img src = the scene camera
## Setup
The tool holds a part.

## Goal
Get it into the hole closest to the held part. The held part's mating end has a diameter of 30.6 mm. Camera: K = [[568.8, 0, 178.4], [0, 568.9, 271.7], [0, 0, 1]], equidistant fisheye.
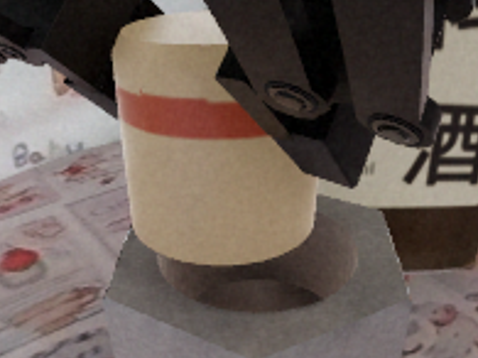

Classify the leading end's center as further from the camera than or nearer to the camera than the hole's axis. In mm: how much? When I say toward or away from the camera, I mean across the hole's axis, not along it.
further, 1.1 mm
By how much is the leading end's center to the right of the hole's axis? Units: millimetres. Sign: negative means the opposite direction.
-5.6
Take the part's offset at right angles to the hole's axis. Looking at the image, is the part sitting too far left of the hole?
Yes
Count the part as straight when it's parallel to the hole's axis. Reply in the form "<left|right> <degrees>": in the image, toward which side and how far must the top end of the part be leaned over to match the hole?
left 2
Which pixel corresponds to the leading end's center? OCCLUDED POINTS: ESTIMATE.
[222, 214]
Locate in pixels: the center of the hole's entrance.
[257, 249]
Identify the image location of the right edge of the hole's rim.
[356, 246]
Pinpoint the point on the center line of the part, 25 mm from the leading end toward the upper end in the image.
[219, 65]
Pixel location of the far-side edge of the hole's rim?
[254, 201]
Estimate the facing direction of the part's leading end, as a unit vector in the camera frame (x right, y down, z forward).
[0.06, 0.82, 0.57]
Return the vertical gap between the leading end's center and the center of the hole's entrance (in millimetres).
6.3 mm
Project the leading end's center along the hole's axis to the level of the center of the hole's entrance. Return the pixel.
[224, 246]
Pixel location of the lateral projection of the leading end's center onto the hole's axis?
[257, 216]
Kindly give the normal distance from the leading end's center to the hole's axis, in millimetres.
5.7 mm
